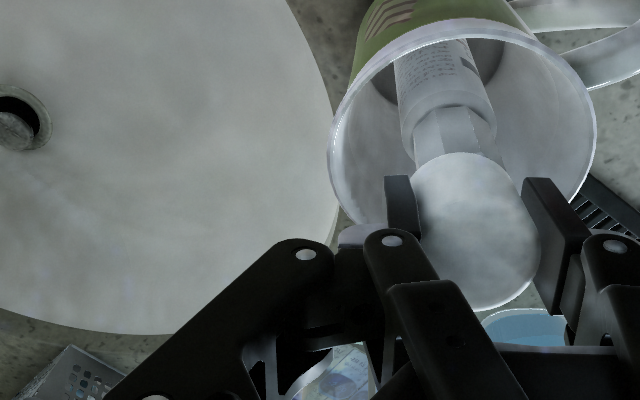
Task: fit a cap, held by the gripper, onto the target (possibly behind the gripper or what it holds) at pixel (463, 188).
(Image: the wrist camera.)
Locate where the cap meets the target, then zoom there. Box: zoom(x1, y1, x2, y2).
zoom(340, 80, 590, 330)
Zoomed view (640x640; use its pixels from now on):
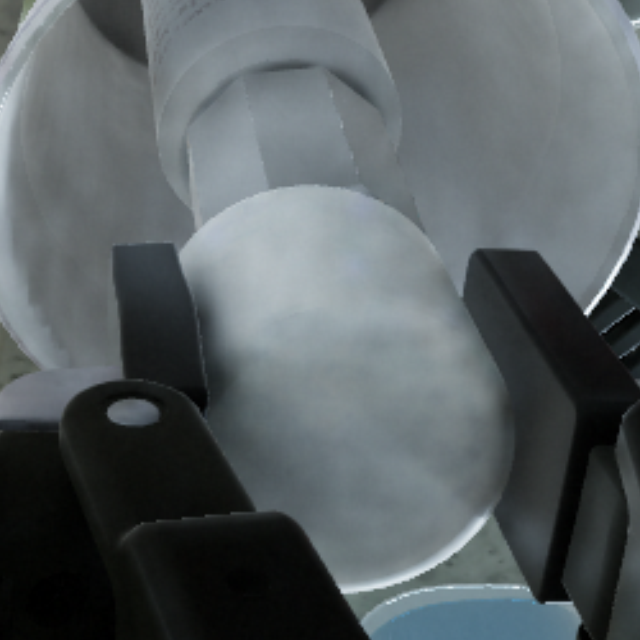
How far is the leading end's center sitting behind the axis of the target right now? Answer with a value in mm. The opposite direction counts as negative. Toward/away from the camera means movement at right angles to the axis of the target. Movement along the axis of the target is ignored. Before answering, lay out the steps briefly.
Leading end at x=299, y=317, target at x=315, y=278
Gap along the axis ≈ 14.2 mm
Pushed straight on, it lands at x=283, y=250
Its miss has a component of 34.9 px toward the viewer
Scale that way ≈ 6.45 px/mm
Offset = 34.9 / 6.45 = 5.4 mm
Final answer: -5.4
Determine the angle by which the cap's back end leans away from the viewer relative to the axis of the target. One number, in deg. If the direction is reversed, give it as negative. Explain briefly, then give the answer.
If it were straight, the cap would be seen about 37° from end-on
It's seen about 25° from end-on
Its back end leans 37 - 25 = 12° toward the viewer, so its leading end points away from the viewer
Final answer: -12
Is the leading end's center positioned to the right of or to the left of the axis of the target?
left
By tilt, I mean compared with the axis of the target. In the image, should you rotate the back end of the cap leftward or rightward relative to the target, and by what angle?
Leftward, 3°
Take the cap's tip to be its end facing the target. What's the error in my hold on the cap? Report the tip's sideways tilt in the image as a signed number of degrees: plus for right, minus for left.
-3°
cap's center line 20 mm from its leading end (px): x=326, y=393
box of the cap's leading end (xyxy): [154, 181, 446, 442]
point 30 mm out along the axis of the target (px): x=355, y=431
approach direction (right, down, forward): [0.05, -0.58, 0.81]
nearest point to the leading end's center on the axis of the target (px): x=333, y=346
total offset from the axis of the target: 6.2 mm
